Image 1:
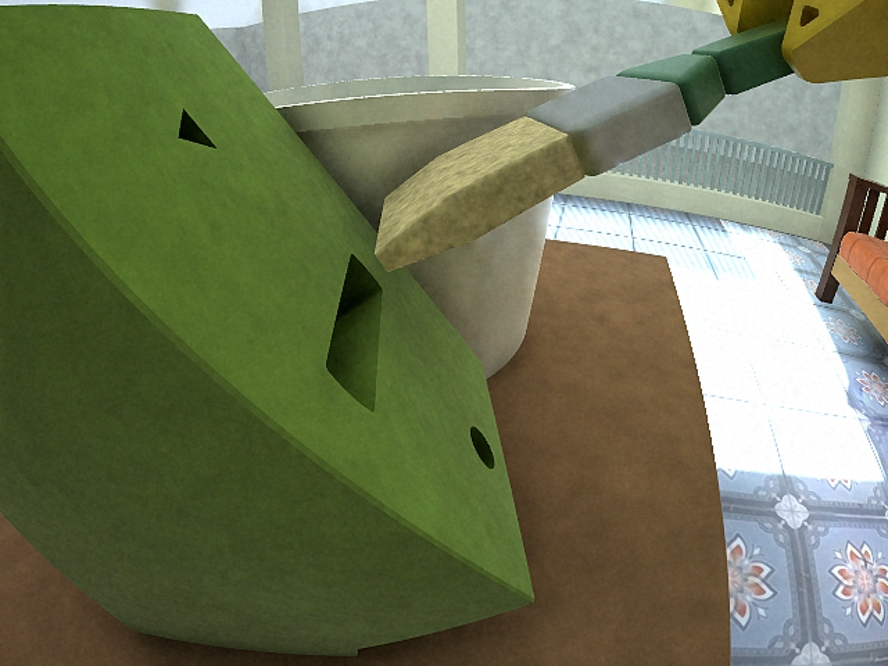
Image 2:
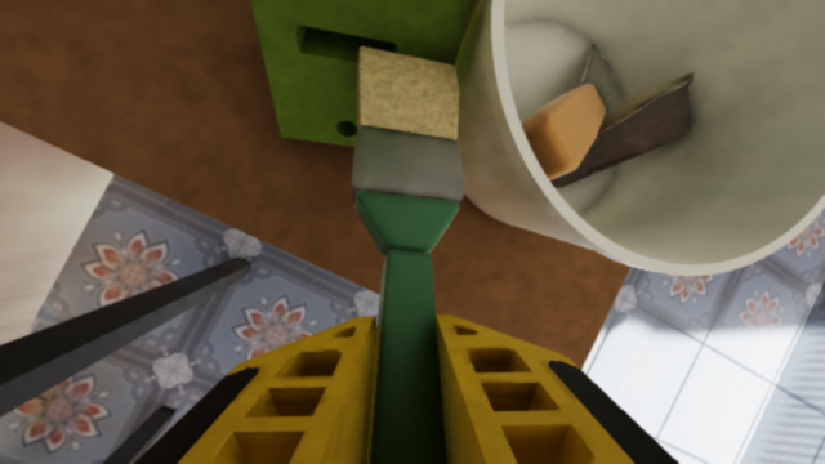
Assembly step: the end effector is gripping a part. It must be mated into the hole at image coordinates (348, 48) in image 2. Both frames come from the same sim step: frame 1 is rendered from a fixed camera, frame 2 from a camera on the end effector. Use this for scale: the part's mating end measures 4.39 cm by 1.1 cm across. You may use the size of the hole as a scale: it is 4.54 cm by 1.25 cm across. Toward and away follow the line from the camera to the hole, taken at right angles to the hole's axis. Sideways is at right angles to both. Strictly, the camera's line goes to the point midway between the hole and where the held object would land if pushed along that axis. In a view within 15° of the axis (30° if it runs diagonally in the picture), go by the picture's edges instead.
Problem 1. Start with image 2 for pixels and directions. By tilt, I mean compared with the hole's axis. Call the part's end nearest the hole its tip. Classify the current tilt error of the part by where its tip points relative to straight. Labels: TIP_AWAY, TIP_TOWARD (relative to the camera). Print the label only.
TIP_TOWARD

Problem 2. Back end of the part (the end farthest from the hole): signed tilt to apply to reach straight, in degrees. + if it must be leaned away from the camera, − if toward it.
-5°

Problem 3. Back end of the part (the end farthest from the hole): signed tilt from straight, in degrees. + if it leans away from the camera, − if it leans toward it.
5°

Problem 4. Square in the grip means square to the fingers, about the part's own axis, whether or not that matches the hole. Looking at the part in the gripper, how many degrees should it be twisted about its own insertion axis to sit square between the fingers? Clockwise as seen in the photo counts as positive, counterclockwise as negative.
-12°

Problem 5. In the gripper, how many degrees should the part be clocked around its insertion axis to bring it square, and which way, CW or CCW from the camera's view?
12° CCW

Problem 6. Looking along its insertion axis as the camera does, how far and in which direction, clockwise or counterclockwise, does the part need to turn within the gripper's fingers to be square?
It needs to turn 12° counterclockwise in the fingers.

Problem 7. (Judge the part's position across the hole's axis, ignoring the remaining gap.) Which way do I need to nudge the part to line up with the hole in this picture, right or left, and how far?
Left, 28 mm

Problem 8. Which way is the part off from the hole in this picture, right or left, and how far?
Right, 28 mm

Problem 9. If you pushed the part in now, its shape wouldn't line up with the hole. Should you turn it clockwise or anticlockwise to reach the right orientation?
Turn it anticlockwise.
